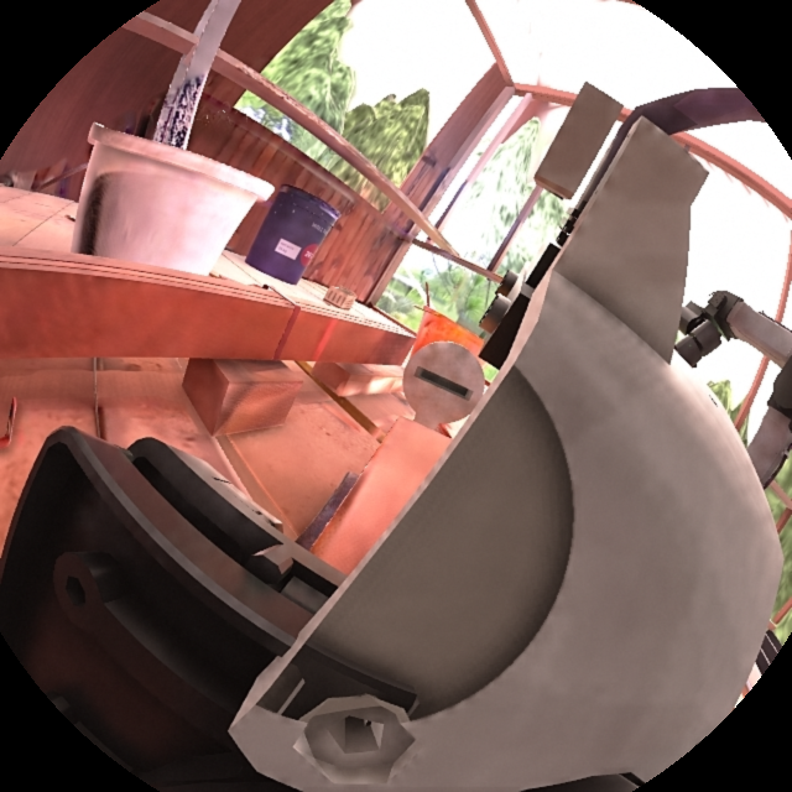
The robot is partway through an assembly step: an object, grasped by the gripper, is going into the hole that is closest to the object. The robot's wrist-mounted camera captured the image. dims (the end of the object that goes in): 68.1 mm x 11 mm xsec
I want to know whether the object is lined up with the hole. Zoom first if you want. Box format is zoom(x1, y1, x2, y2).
zoom(320, 350, 510, 540)
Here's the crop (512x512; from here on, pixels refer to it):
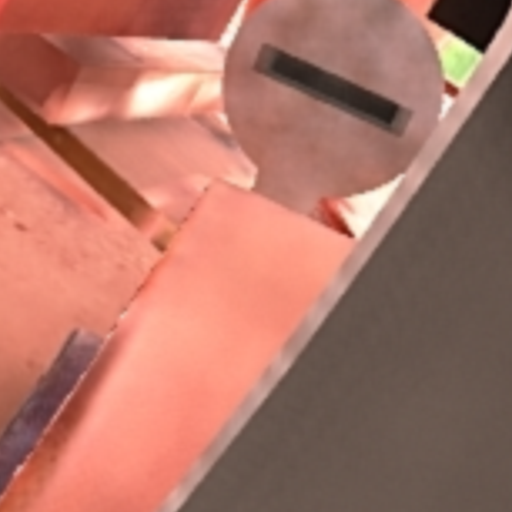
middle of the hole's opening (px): x=332, y=90
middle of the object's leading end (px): x=310, y=236
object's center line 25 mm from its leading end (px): x=301, y=271
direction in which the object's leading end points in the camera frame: [0.21, -0.26, 0.94]
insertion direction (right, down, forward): [0.17, -0.20, 0.97]
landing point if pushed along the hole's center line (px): x=326, y=123
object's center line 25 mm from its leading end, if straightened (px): x=305, y=266
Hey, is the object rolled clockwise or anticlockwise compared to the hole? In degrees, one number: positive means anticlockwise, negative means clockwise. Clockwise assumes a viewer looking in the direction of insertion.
-1
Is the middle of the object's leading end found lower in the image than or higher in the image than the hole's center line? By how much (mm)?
16.6 mm lower
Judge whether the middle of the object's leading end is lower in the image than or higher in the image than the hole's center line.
lower
